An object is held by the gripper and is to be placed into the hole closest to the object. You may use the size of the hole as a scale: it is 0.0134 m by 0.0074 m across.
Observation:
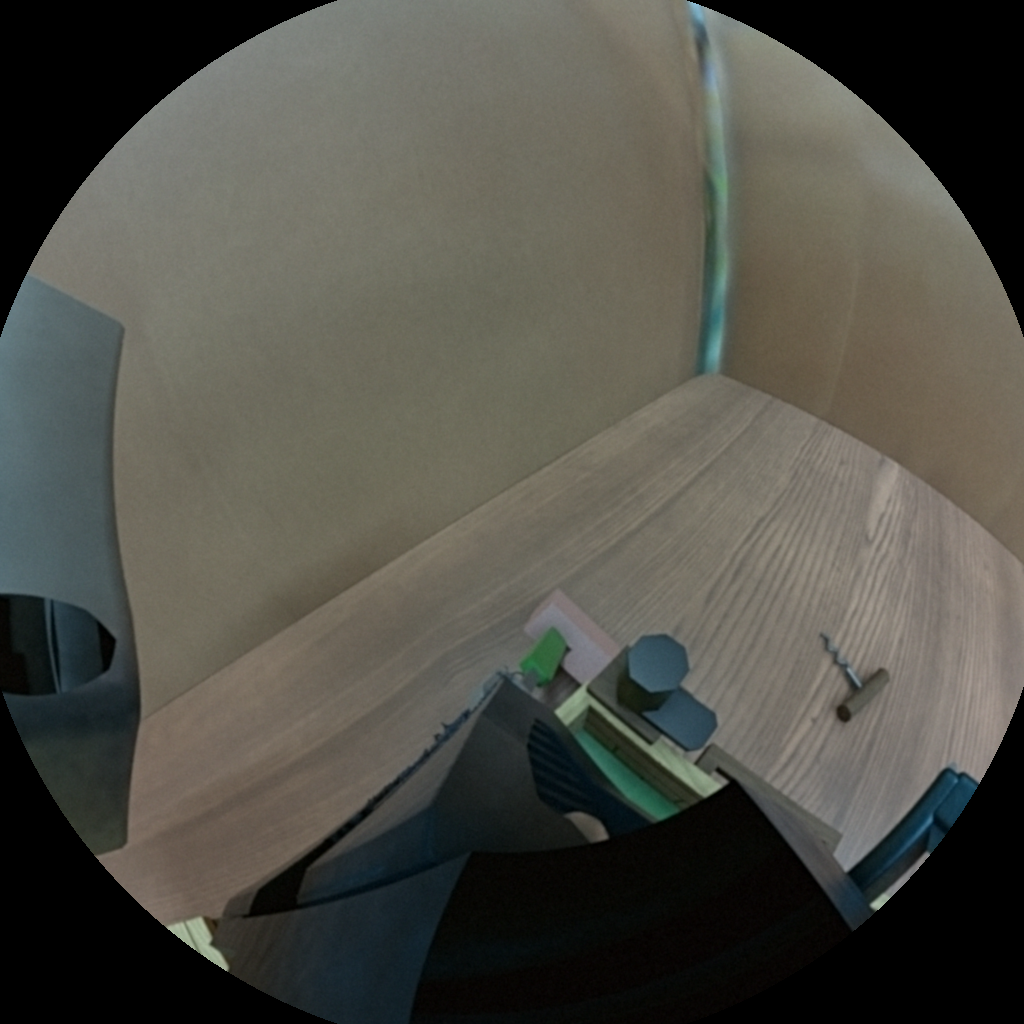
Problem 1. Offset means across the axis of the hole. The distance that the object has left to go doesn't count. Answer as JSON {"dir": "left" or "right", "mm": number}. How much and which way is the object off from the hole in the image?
{"dir": "left", "mm": 2}
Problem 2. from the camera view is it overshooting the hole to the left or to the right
to the left
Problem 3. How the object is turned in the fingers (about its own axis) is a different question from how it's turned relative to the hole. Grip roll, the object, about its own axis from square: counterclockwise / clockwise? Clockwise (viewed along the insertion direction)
clockwise
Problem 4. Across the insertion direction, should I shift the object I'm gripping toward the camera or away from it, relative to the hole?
I should shift it away from the camera.
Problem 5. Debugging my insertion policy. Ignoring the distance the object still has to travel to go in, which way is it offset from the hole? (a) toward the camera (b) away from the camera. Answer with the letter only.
a
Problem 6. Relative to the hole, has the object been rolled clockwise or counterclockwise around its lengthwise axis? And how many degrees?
clockwise, 6°
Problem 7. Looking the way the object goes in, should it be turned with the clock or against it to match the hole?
Against it
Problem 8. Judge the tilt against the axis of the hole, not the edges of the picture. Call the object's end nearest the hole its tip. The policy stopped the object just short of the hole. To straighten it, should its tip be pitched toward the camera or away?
Its tip should be pitched toward the camera.
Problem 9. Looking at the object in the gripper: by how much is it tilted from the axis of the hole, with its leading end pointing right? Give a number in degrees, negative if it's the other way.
+4
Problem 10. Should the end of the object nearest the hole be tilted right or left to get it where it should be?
left
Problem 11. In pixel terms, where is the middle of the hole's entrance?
(558, 646)
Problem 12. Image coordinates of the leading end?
(556, 637)
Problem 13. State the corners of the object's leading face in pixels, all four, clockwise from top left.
(545, 633), (554, 626), (566, 641), (557, 647)
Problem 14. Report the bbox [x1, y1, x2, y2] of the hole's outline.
[544, 632, 572, 659]
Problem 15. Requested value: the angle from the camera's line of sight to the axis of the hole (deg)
18°
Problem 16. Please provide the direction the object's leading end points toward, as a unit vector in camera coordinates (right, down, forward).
[0.24, 0.11, 0.96]
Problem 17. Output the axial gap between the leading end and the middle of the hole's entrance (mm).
4 mm
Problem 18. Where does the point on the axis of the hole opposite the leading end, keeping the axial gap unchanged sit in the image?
(558, 648)
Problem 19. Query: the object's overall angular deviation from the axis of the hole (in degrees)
5°
